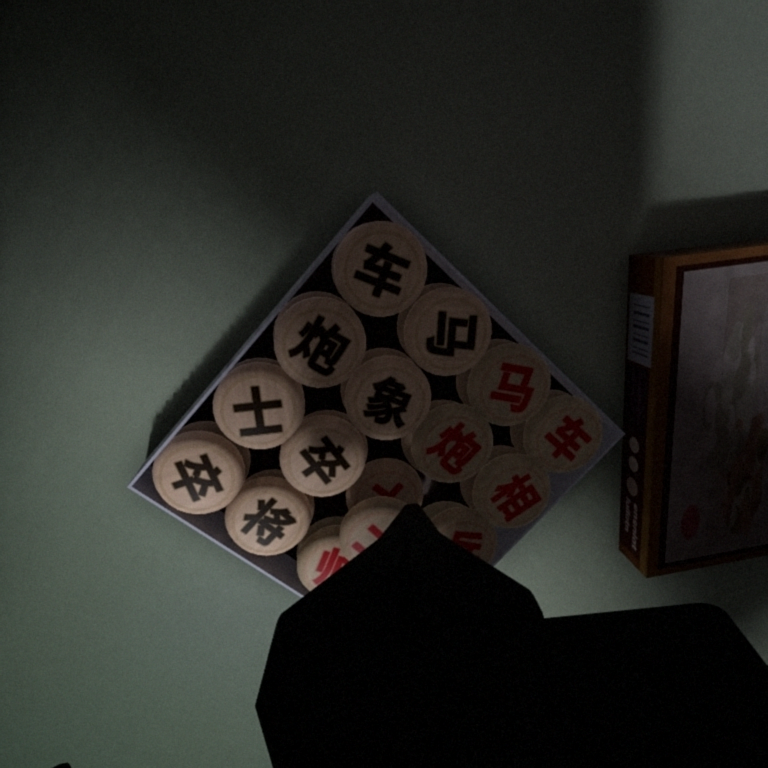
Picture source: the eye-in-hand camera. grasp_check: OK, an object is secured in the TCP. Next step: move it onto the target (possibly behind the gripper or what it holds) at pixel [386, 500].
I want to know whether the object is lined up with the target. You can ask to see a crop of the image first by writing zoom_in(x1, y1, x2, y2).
zoom_in(290, 440, 460, 610)
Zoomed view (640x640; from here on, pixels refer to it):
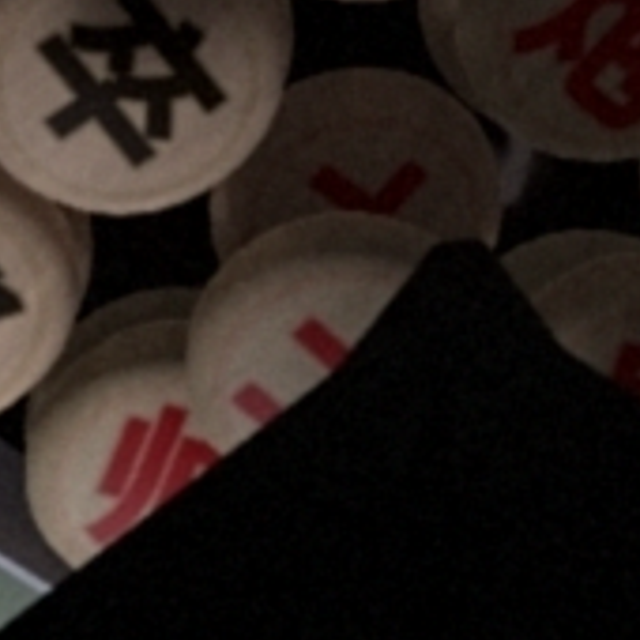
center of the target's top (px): [363, 229]
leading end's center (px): [343, 333]
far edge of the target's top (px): [394, 345]
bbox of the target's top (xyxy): [224, 102, 499, 349]
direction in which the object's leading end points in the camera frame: [-0.05, -0.30, 0.95]
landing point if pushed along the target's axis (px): [331, 284]
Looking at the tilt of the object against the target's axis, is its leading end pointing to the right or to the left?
right
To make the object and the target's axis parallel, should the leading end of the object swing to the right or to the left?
left
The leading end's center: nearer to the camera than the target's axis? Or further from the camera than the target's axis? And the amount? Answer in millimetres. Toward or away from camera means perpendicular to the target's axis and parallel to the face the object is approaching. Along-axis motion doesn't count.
further, 5 mm
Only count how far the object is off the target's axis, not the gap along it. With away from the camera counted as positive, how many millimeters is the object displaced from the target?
5 mm
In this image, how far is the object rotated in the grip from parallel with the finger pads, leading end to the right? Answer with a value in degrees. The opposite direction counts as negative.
-4
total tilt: 5 degrees
